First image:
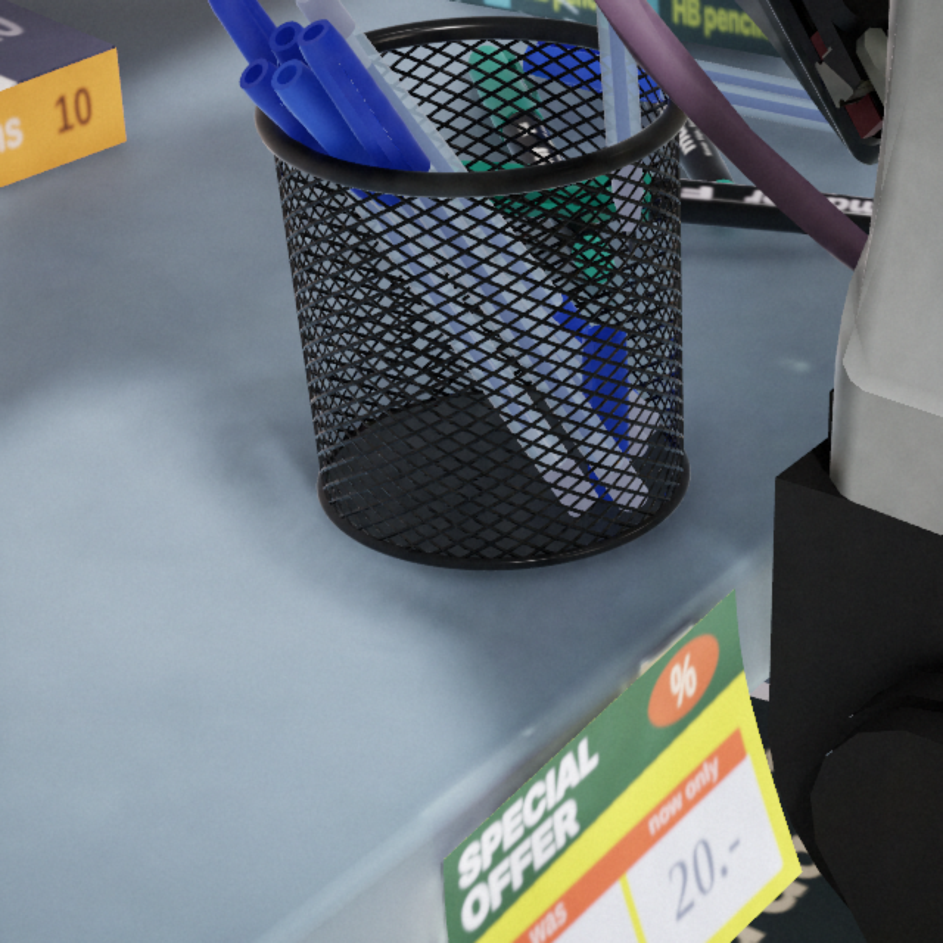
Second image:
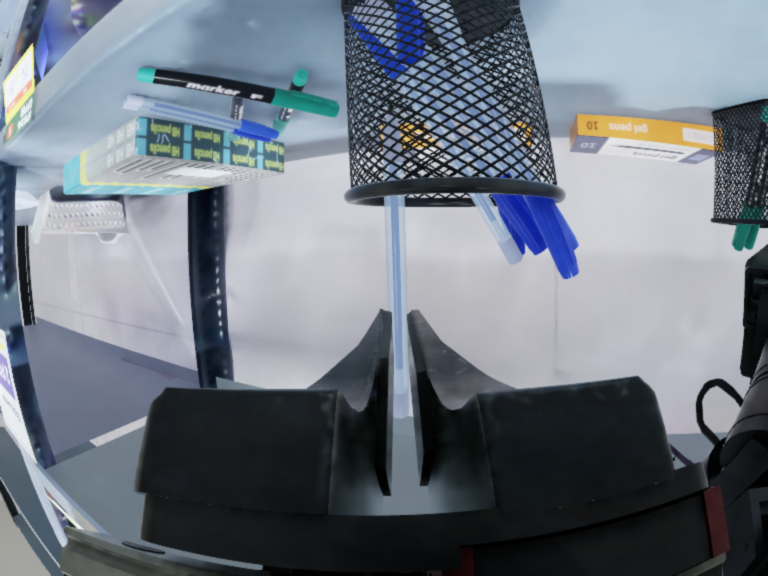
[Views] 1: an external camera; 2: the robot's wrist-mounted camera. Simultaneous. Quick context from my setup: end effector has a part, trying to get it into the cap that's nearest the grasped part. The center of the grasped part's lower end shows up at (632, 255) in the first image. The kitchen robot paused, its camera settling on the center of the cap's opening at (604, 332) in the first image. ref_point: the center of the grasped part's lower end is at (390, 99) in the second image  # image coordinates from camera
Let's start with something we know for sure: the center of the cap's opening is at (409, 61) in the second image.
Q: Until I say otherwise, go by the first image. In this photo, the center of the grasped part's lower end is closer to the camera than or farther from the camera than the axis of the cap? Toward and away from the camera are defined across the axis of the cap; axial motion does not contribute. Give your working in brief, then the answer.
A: The first image: leading end at (632, 255), cap at (604, 332)
The second image: leading end at (390, 99), cap at (409, 61)
Let g be the gap along the axis, d the offset away from the first image's camera, and s the offset to the right in the first image
s ≈ 6.6 mm
In the first image it looks 16.4 mm out along the axis: 0.9 g + 0.43 d = 16.4
In the second image it looks -7.6 mm across the axis (right is positive): -0.62 d - 0.79 s = -7.6
Solving: g = 16.4 mm, d = 3.8 mm
Answer: Farther
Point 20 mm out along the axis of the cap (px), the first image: (601, 247)
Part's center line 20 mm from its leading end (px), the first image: (626, 167)
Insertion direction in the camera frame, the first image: [0.05, 0.88, 0.47]
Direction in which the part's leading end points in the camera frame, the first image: [0.09, 0.90, 0.43]
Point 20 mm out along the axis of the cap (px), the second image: (411, 108)
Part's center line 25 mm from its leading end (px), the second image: (392, 163)
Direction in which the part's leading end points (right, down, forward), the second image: [-0.04, -0.98, -0.21]
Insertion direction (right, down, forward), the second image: [-0.02, -0.99, -0.16]
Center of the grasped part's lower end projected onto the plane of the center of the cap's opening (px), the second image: (389, 60)
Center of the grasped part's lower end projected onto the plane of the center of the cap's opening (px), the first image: (634, 324)
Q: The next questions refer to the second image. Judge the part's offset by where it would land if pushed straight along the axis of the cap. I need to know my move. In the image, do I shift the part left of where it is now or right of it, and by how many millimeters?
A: Right of it, 7.6 mm
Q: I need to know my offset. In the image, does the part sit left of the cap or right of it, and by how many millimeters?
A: Left of it, 7.6 mm
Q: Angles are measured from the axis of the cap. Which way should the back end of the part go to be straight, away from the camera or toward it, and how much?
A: Toward the camera, 3 degrees.
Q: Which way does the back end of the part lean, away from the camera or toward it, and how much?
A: Away from the camera, 3 degrees.
